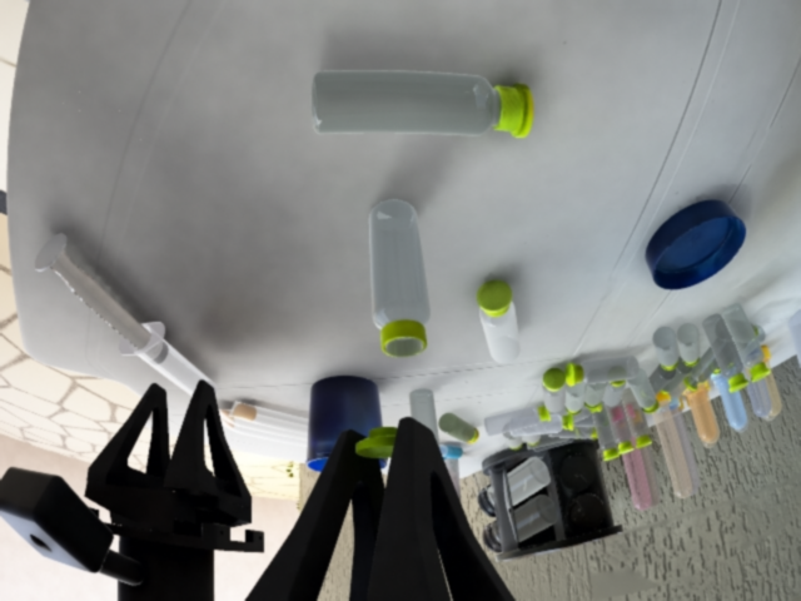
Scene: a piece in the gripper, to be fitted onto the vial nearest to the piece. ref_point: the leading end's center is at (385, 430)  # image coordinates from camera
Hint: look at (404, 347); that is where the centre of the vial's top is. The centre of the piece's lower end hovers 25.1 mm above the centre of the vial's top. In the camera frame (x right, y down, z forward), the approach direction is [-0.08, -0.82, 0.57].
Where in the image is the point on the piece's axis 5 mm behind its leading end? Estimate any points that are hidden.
(386, 447)
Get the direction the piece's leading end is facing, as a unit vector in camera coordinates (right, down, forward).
[-0.07, -0.84, 0.54]
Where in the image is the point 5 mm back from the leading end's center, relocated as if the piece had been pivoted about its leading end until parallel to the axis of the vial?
(386, 447)
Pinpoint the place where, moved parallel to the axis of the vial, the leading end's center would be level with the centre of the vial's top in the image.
(380, 354)
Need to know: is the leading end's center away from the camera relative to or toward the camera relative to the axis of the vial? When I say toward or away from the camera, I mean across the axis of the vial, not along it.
away
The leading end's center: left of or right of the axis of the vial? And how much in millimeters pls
left, 7.6 mm
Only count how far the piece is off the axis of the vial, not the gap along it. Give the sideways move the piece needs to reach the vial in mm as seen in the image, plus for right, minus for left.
+7.6 mm
